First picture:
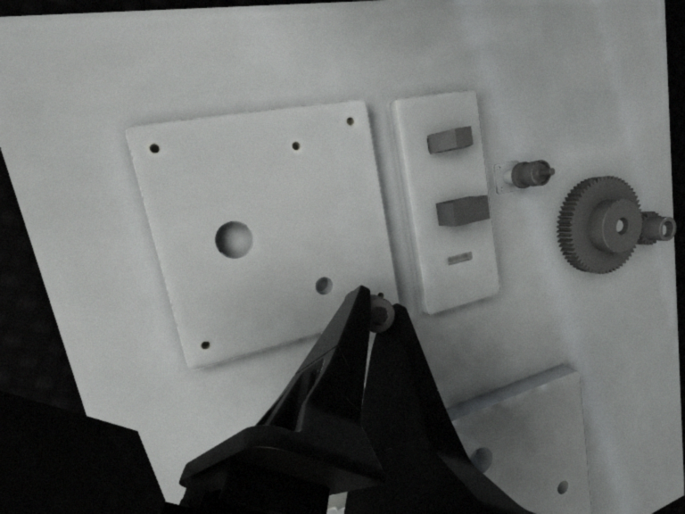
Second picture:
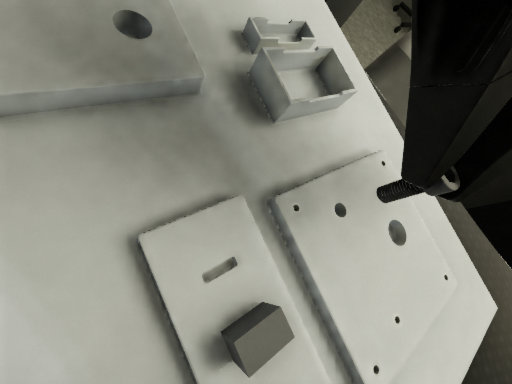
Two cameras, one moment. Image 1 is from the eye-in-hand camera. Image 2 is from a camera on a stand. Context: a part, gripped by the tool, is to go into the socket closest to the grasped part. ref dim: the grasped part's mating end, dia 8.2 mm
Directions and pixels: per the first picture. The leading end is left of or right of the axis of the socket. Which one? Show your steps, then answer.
Leading end at (353, 299), socket at (324, 285)
Gap along the axis ≈ 31.5 mm
Pushed straight in, it lands at (332, 287)
Its miss has a component of 8.0 px right
Scale that way ≈ 1.9 px/mm
Offset = 8.0 / 1.9 = 4.2 mm
Final answer: Right
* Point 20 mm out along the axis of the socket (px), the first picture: (336, 293)
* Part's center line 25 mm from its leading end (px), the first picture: (376, 314)
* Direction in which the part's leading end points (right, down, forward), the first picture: [-0.32, -0.11, 0.94]
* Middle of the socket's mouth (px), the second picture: (340, 210)
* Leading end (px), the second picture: (382, 195)
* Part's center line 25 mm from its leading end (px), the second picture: (440, 176)
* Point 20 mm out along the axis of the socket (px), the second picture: (368, 201)
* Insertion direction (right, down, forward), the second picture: [-0.41, 0.29, 0.86]
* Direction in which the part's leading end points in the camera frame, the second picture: [-0.41, 0.30, 0.86]
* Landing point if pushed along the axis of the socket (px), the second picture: (335, 210)
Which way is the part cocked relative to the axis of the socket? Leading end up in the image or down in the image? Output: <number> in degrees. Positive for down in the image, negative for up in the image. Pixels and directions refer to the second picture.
0
